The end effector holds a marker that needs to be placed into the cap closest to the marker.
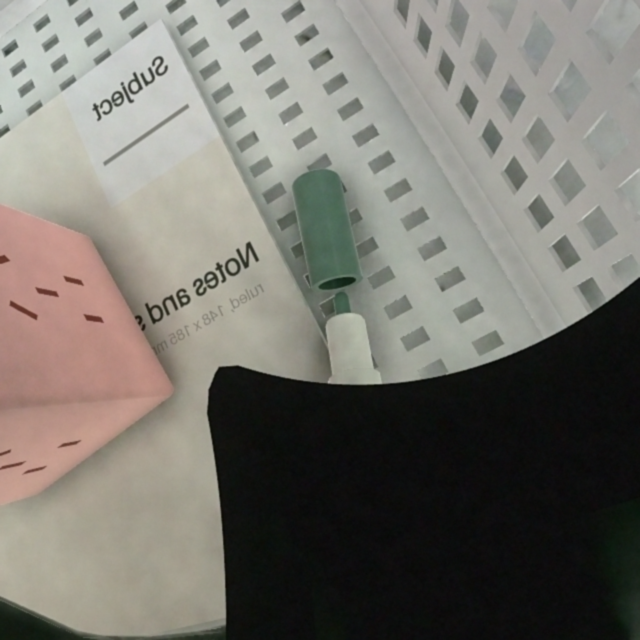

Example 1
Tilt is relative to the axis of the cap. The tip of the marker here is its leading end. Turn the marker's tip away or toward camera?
toward
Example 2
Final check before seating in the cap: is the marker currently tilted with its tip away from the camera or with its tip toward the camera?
It is tilted with its tip 16° away from the camera.
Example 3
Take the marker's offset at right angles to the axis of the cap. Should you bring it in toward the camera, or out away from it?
Out away from it
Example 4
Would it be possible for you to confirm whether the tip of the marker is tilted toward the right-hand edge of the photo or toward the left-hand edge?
It is tilted toward the right-hand edge.
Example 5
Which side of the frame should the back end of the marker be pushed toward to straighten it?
Right
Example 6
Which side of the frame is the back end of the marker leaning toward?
Left
